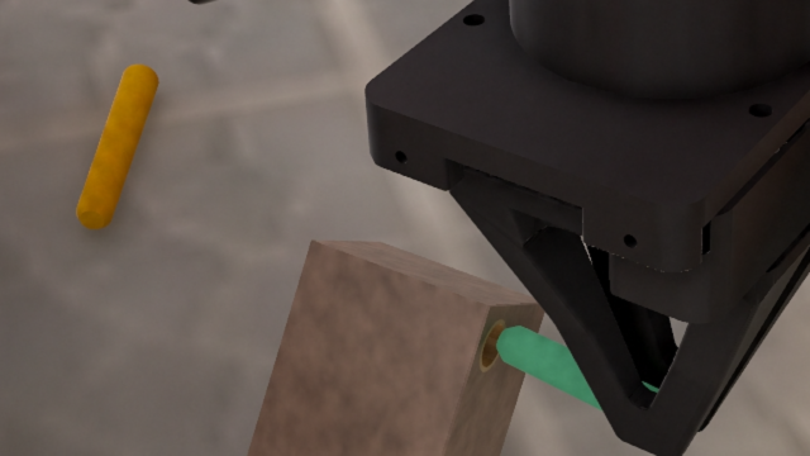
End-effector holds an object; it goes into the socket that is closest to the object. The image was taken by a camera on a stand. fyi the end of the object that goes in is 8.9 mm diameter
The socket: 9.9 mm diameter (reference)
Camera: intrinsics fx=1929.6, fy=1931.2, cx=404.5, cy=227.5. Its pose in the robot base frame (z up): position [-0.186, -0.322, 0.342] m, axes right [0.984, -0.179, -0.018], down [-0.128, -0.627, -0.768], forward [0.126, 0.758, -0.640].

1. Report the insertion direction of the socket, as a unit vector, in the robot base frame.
[-0.76, 0.65, 0.00]

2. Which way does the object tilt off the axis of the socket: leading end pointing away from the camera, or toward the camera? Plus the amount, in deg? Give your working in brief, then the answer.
Leading end at (503, 339)
20 mm back along its center line: (581, 376)
If it were straight, that would be at (586, 370)
The difference has a component of 1.9 px toward the camera
At about 1.38 px/mm, that's 1.9 / 1.38 = 1.4 mm
Its tail end leans asin(1.4 / 20) = 4° that way, so its leading end points away from the camera
So: away, 4°

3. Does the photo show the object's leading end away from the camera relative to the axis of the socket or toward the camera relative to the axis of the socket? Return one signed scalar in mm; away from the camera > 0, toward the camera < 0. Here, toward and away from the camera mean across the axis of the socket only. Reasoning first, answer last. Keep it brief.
Leading end at (503, 339), socket at (492, 345)
Gap along the axis ≈ 1.1 mm
Pushed straight in, it lands at (498, 337)
Its miss has a component of 2.6 px away from the camera
Scale that way ≈ 1.56 px/mm
Offset = 2.6 / 1.56 = 1.7 mm
So: +1.7

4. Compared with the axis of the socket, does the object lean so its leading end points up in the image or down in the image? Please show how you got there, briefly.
Leading end at (503, 339)
20 mm back along its center line: (581, 376)
If it were straight, that would be at (586, 370)
The difference has a component of 7.6 px down in the image
At about 4.72 px/mm, that's 7.6 / 4.72 = 1.6 mm
Its tail end leans asin(1.6 / 20) = 5° that way, so its leading end points up in the image
So: up

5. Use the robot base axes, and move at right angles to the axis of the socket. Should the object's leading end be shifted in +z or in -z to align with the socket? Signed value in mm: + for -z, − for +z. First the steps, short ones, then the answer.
Move down in the image ≈ 2.1 mm, along [-0.47, -0.55, -0.69]
Move away from the camera ≈ -1.7 mm, along [0.45, 0.52, -0.73]
z: 2.1 × -0.69 + -1.7 × -0.73 = -0.2 mm
So: +0.2

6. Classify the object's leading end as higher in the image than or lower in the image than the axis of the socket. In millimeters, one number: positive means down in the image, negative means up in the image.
-2.1

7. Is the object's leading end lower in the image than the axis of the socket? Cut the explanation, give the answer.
no

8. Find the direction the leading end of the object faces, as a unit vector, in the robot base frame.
[-0.69, 0.73, 0.01]

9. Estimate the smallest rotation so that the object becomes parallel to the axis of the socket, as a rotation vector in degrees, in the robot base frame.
[0, 0, 6]

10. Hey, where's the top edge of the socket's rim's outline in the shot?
(500, 324)

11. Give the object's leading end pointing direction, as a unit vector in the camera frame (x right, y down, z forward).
[-0.81, -0.37, 0.46]

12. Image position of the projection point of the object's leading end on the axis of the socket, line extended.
(497, 347)
